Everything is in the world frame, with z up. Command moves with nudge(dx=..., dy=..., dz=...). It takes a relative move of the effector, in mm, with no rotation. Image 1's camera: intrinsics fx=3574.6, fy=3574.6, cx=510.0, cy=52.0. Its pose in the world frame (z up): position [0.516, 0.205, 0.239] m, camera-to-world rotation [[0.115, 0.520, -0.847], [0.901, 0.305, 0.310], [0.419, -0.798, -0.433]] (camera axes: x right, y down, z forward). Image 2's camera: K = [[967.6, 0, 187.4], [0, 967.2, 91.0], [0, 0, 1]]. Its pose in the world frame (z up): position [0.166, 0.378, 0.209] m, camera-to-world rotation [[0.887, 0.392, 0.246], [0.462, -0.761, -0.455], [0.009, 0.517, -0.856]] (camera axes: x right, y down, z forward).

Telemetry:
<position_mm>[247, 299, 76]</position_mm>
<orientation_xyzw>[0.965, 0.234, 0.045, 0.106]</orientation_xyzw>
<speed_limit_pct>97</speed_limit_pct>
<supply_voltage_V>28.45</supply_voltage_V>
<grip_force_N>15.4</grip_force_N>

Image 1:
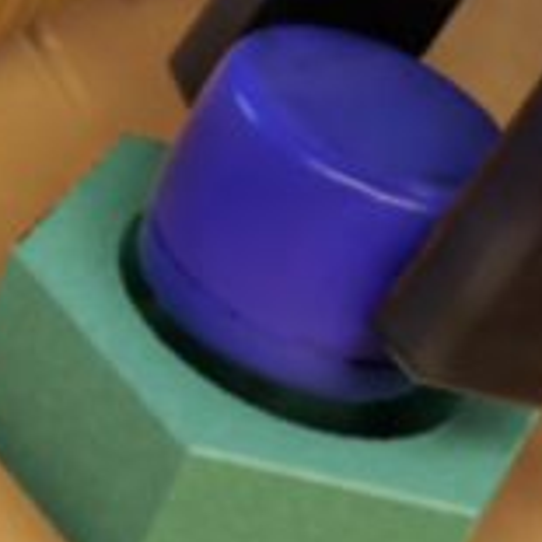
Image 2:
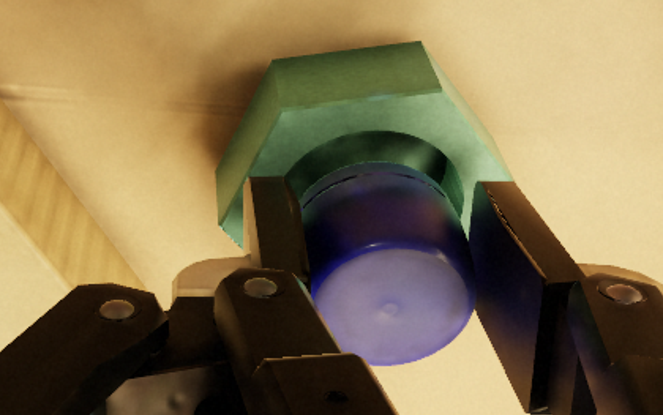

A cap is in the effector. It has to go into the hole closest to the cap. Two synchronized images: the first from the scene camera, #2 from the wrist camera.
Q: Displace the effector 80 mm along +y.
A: nudge(dx=0, dy=80, dz=0)
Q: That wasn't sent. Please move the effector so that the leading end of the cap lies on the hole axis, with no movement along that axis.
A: nudge(dx=-1, dy=2, dz=0)
